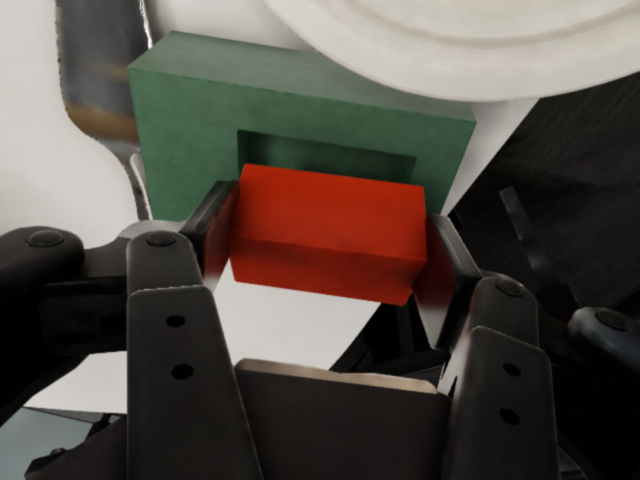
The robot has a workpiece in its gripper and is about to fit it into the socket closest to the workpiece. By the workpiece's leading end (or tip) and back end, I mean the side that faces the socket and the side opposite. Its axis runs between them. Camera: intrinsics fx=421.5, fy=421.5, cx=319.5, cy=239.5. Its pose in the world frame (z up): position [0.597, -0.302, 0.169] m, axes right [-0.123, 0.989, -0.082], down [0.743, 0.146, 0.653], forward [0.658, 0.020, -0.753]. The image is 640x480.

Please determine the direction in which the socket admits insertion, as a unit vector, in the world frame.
[0.00, 0.00, -1.00]
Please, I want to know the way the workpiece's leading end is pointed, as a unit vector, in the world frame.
[-0.23, -0.01, -0.97]
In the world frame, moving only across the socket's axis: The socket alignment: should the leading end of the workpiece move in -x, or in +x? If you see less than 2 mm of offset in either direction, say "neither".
neither
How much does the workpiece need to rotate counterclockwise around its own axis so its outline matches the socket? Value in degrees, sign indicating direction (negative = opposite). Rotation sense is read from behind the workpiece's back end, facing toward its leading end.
-1
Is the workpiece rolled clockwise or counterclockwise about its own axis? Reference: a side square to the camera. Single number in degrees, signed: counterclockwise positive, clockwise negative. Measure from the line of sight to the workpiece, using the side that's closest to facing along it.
-1
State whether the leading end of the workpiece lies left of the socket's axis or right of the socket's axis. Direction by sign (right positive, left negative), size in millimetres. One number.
4
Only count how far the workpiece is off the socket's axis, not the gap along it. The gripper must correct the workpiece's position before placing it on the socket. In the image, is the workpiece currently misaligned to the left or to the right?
To the right
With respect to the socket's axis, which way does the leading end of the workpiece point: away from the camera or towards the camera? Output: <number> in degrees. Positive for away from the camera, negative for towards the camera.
-13
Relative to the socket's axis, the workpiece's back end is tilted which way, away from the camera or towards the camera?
Away
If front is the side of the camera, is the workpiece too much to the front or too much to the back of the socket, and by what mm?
Too much to the back, 1 mm.
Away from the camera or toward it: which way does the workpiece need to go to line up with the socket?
toward
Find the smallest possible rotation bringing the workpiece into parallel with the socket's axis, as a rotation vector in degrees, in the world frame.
[0, -13, 0]
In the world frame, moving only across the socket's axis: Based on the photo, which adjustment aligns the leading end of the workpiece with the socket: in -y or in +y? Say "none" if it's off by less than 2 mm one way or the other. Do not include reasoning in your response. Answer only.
-y
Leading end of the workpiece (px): (330, 202)
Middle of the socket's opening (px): (321, 183)
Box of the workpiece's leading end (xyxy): [246, 161, 420, 234]
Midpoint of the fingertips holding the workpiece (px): (328, 223)
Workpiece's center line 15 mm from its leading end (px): (325, 237)
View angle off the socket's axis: 34°
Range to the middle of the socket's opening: 15.3 cm
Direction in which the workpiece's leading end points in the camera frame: [0.10, -0.81, 0.58]
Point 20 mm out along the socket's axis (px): (316, 217)
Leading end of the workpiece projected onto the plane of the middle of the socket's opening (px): (331, 186)
